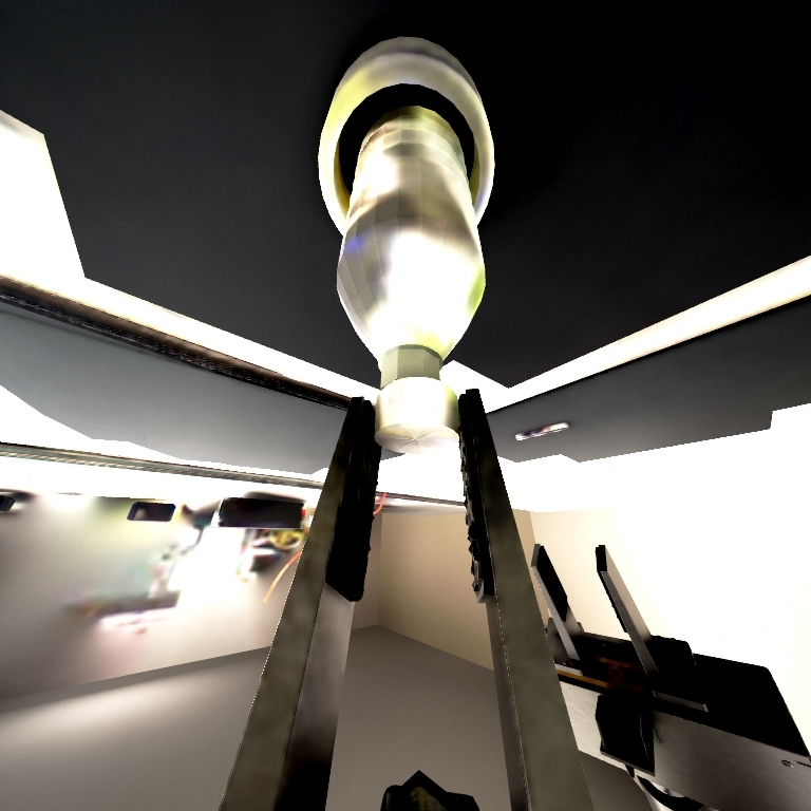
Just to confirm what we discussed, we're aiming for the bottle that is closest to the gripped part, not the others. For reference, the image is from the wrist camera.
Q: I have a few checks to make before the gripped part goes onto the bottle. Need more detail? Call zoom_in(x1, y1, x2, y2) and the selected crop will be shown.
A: zoom_in(310, 320, 470, 480)
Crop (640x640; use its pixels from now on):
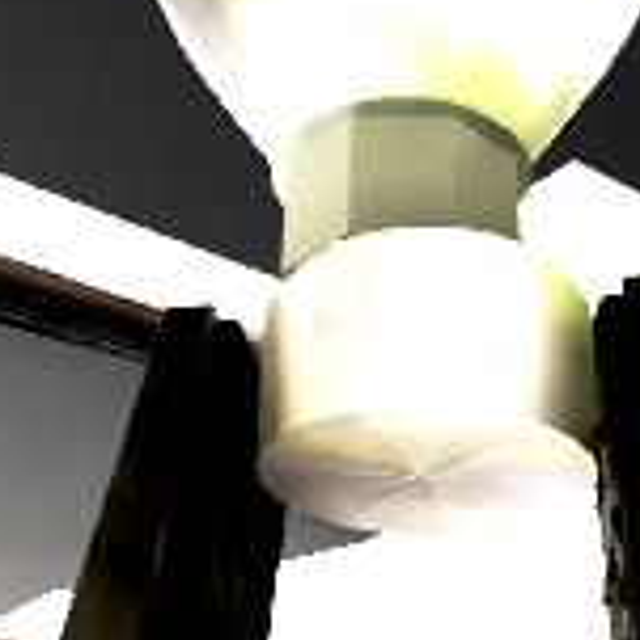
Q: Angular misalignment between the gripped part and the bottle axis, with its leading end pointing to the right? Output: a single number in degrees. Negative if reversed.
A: 1
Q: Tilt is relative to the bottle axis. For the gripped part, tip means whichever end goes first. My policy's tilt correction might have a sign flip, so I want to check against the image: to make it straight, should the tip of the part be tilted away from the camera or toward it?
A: The tip should be tilted toward the camera.
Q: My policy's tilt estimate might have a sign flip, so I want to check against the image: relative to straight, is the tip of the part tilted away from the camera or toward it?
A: The tip is tilted away from the camera.
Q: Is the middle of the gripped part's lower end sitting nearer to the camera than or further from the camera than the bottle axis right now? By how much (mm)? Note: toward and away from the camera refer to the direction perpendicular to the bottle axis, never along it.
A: nearer, 3.4 mm
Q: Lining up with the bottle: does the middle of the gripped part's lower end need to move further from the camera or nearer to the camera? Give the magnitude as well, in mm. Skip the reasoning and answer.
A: further, 3.4 mm
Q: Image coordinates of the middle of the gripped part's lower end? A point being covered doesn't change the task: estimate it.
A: [428, 310]
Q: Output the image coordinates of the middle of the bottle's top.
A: [402, 295]
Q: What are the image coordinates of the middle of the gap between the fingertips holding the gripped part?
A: [428, 389]
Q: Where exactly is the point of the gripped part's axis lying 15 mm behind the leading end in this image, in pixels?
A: [426, 464]
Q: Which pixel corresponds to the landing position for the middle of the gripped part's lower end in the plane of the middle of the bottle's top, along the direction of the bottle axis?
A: [427, 277]
